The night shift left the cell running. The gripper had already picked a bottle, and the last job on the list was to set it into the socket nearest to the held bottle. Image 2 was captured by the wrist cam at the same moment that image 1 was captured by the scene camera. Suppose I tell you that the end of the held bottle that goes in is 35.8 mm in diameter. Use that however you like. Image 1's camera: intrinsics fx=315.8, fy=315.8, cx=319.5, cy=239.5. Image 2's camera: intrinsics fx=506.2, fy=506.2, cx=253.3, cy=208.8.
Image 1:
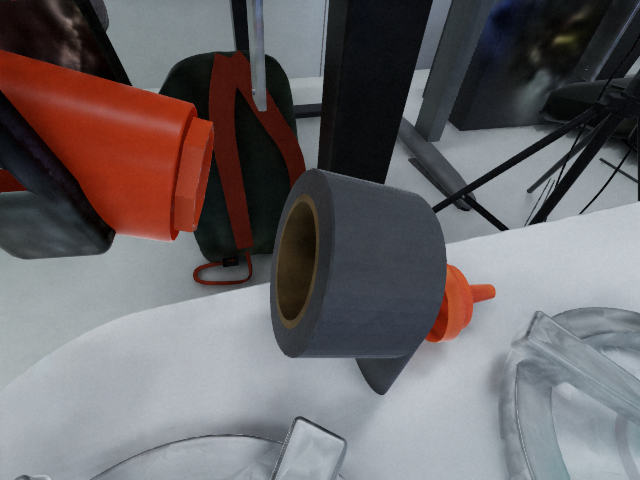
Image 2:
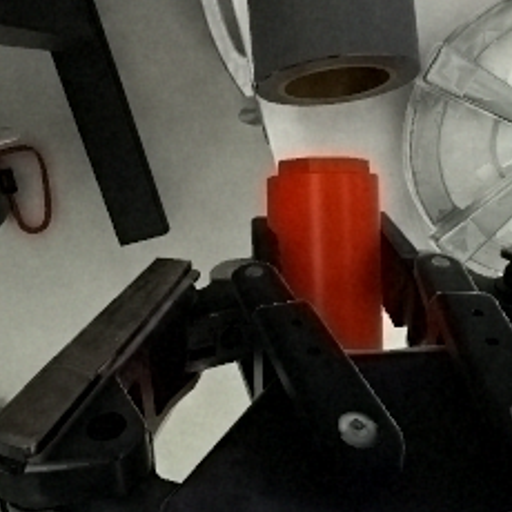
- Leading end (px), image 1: [203, 179]
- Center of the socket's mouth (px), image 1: [293, 259]
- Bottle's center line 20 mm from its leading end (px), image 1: [118, 160]
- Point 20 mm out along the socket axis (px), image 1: [228, 251]
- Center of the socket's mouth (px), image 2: [336, 84]
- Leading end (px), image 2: [321, 162]
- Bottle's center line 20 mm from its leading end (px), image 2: [322, 224]
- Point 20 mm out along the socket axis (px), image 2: [341, 139]
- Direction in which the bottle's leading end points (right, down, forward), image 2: [0.00, -1.00, 0.02]
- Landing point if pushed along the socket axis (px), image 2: [313, 71]
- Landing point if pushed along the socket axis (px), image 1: [308, 200]

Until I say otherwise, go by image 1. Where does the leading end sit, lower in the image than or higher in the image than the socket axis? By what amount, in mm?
18.7 mm higher

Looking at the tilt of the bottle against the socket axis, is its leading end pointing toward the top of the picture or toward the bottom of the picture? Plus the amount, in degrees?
2.2 deg down

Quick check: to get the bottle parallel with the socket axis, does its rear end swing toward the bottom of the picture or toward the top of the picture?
Down

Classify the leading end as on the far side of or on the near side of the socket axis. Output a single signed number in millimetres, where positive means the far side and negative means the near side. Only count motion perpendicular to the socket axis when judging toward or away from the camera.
-5.2

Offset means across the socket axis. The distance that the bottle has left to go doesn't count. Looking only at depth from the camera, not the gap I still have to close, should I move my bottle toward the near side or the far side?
Toward the far side.

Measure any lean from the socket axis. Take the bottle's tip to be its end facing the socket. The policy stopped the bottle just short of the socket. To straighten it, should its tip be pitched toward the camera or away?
Its tip should be pitched away from the camera.

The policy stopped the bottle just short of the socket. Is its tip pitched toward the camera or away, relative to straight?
Its tip is pitched toward the camera.

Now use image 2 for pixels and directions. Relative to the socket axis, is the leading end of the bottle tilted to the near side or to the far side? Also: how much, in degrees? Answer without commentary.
1.1 deg to the near side
